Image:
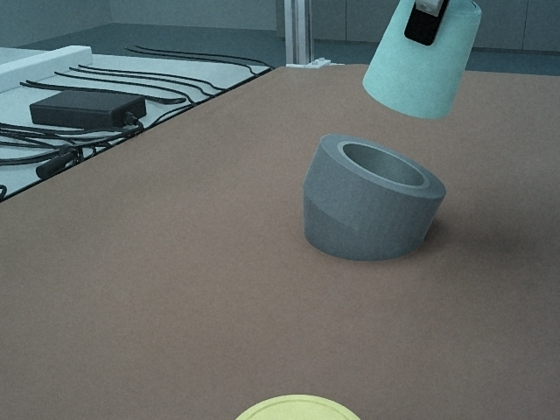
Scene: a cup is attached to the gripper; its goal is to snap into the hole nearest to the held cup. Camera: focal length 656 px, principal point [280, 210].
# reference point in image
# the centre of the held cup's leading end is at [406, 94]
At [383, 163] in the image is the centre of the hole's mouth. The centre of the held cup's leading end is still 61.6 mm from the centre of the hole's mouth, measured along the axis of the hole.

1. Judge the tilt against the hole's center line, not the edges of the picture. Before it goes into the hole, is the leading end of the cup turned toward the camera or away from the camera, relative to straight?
away
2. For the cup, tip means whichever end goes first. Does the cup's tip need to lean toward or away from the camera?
It needs to lean toward the camera.
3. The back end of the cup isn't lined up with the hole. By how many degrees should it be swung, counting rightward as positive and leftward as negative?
+2°
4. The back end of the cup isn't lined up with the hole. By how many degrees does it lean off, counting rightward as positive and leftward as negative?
-2°
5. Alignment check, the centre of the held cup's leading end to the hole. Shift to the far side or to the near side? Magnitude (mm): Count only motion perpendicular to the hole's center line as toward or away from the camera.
Unclear from this view: somewhere between 1 mm to the near side and 12 mm to the far side. A closer look or another angle would help.
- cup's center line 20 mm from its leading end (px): [415, 72]
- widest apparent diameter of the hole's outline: 89 px
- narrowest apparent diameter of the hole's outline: 24 px
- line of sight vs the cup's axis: 68°
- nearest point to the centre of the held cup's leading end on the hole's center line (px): [414, 96]
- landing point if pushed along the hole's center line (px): [375, 162]
